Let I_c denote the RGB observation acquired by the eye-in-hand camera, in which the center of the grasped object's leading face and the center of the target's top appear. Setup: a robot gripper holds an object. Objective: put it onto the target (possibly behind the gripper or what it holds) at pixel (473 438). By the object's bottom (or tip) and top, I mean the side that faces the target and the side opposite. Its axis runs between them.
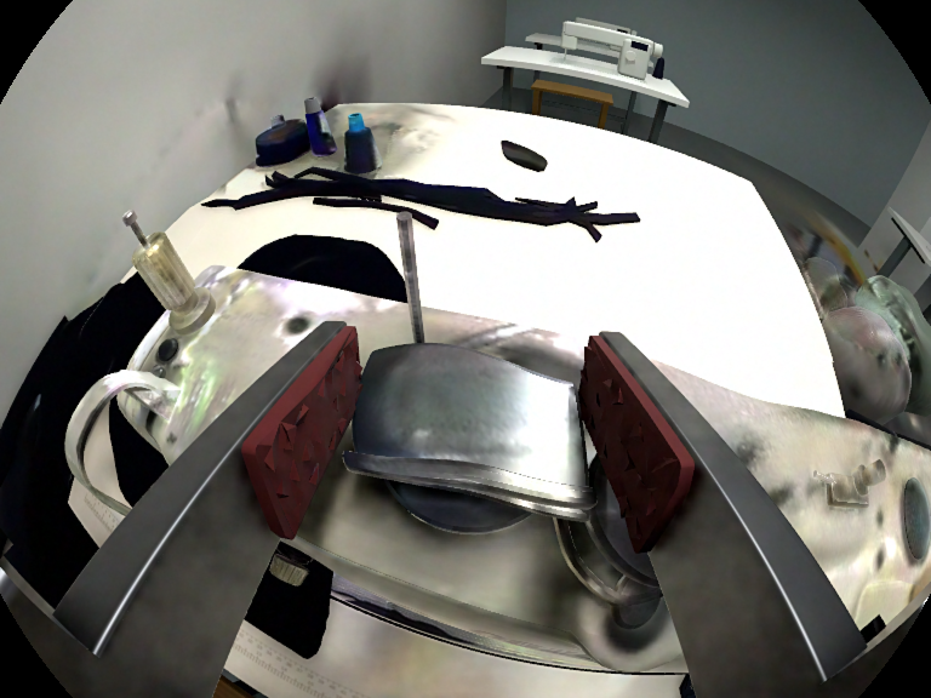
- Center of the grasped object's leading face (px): (473, 421)
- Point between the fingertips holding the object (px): (471, 367)
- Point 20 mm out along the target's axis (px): (476, 395)
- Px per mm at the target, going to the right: 4.8
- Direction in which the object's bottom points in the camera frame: [-0.01, 0.56, 0.83]
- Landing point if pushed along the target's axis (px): (472, 430)

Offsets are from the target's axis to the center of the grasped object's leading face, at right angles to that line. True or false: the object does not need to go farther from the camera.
True

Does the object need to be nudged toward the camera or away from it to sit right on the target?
Toward it

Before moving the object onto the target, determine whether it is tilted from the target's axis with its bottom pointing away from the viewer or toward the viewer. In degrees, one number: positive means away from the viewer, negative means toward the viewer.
1
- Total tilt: 1°
